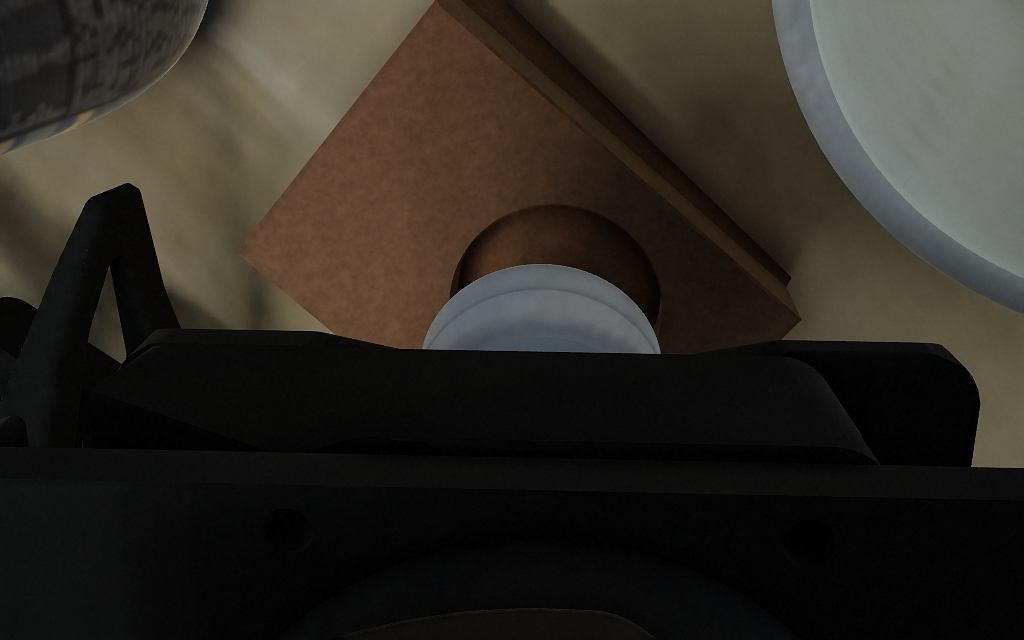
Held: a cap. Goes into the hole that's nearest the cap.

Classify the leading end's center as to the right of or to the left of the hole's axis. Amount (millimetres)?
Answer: Right, 0.4 mm
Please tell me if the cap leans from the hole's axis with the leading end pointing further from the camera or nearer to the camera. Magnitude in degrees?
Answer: Nearer, 9°
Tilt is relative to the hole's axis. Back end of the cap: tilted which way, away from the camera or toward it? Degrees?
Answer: Away from the camera, 9°
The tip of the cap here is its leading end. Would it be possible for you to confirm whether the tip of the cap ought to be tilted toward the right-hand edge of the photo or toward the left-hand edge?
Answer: It ought to be tilted toward the right-hand edge.
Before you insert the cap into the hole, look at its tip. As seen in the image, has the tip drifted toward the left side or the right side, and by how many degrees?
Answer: The left side, 7 degrees
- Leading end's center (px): (540, 372)
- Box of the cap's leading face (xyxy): [420, 262, 660, 472]
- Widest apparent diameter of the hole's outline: 213 px
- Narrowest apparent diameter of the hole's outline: 203 px
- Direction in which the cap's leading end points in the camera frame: [0.02, -0.45, 0.89]
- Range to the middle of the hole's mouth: 23.1 cm
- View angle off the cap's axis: 29°
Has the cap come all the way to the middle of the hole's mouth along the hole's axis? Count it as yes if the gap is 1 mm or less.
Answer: No
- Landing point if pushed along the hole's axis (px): (556, 310)
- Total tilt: 11°
